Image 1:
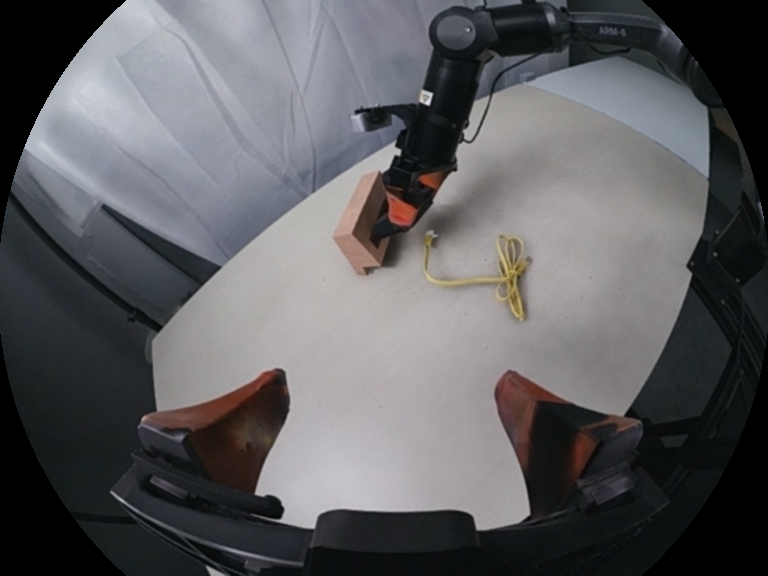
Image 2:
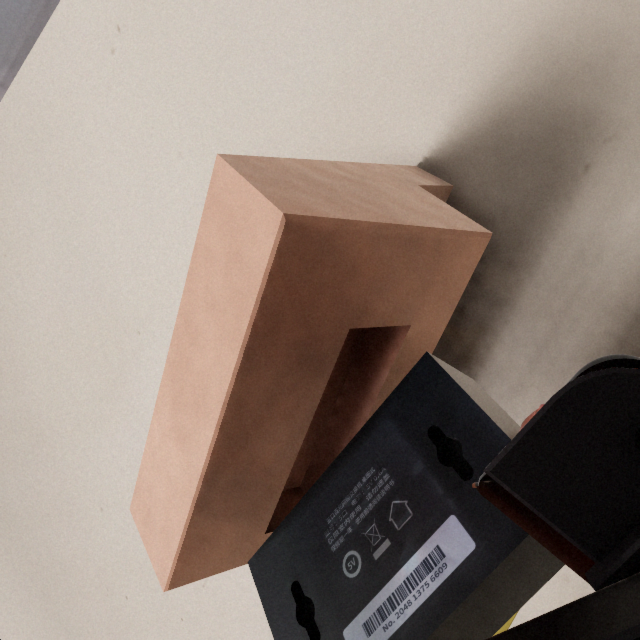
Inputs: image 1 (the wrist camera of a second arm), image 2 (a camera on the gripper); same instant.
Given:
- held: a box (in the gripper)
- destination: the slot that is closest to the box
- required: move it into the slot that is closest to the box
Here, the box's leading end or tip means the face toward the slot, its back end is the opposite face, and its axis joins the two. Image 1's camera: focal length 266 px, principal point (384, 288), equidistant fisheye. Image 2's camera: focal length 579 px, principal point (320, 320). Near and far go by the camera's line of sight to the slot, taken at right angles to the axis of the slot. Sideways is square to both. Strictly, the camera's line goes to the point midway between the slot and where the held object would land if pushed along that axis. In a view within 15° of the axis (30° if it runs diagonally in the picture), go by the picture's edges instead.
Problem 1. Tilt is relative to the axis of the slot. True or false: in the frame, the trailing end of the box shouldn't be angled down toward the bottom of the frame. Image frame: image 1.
False

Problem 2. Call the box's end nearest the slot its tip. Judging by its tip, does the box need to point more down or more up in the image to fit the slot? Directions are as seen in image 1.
up

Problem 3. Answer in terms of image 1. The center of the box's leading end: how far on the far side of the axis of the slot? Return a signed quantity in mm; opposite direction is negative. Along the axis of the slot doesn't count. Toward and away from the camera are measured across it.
-0.3

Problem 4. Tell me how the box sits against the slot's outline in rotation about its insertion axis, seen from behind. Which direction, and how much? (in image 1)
Clockwise, 22 degrees

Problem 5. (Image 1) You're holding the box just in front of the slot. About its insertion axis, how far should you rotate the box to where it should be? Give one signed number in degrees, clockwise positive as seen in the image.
-22°

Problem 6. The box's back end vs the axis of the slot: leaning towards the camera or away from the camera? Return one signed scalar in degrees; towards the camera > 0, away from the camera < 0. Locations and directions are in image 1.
5

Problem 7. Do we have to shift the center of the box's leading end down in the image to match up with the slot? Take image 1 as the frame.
Yes

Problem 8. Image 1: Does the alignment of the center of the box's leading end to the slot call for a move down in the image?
Yes

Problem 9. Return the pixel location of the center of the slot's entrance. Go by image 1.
(381, 222)

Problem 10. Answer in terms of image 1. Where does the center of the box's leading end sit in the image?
(390, 219)

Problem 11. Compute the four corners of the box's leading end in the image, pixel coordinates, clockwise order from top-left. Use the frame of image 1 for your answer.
(372, 225), (398, 201), (405, 214), (381, 239)

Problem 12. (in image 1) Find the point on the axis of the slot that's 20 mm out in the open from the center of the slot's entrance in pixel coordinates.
(393, 220)

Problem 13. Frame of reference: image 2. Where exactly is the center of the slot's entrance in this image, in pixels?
(333, 436)

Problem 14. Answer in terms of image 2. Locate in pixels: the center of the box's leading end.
(359, 471)

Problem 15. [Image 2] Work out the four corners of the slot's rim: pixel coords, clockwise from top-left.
(349, 328), (411, 325), (320, 516), (264, 534)

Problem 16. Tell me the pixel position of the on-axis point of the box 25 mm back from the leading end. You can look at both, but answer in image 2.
(401, 540)

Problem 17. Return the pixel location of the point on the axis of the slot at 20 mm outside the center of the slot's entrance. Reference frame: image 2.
(370, 483)

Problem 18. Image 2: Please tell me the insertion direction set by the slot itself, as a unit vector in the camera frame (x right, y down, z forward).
[-0.53, -0.56, 0.64]

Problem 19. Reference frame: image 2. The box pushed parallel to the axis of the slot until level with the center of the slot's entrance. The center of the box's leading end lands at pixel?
(329, 434)

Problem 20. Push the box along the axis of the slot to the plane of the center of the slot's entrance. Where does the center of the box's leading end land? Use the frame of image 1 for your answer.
(381, 220)
